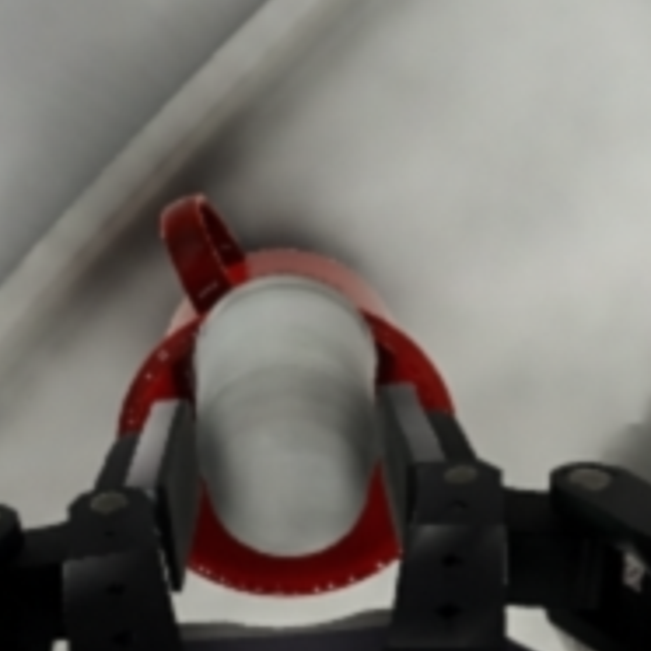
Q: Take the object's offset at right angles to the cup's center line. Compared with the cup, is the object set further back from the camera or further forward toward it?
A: Further forward
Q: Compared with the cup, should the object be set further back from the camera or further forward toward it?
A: Further back
